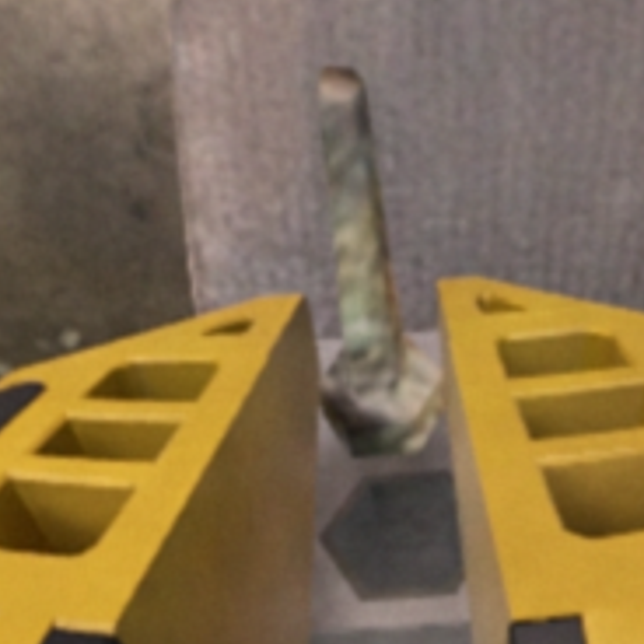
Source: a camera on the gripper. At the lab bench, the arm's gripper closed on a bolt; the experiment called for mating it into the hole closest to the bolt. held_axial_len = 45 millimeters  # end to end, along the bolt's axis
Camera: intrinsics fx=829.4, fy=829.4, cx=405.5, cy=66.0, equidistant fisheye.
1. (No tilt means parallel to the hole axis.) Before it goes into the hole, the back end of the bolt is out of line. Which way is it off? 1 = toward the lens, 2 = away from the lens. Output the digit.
1
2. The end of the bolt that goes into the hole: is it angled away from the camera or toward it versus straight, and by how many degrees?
Away from the camera, 6.5°
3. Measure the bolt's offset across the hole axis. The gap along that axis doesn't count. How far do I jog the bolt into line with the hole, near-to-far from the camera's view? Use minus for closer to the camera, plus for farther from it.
-7 mm
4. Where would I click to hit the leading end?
[384, 411]
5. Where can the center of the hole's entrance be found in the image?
[406, 532]
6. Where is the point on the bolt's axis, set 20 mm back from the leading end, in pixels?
[360, 295]
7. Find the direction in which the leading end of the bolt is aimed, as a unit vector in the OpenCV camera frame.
[0.11, 0.88, 0.47]
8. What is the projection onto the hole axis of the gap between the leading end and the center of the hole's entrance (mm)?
16
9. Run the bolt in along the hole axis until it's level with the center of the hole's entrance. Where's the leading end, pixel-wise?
[398, 491]
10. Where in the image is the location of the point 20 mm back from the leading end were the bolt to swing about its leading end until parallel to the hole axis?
[361, 281]
